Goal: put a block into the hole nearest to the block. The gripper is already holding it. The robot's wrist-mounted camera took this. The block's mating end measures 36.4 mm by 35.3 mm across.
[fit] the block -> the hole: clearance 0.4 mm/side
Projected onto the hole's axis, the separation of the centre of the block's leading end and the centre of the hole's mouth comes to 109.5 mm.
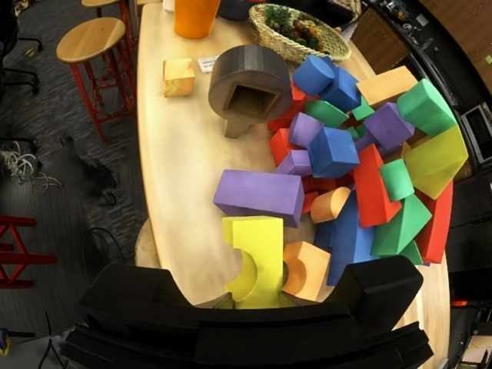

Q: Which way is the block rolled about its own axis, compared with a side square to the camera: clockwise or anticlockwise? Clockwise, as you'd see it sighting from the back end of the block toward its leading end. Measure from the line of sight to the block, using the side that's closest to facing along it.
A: clockwise
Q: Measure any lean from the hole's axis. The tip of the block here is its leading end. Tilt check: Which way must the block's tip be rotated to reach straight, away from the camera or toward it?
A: The tip must be rotated 13.9° away from the camera.
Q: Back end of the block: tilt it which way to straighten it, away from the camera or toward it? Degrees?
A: Toward the camera, 13.9°
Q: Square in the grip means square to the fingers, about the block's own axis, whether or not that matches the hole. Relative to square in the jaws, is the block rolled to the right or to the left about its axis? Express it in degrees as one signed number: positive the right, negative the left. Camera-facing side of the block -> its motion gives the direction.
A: +19.1
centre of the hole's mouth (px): (250, 101)
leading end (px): (250, 217)
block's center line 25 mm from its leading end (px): (251, 250)
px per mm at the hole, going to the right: 1.1
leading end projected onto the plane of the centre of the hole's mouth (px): (250, 101)
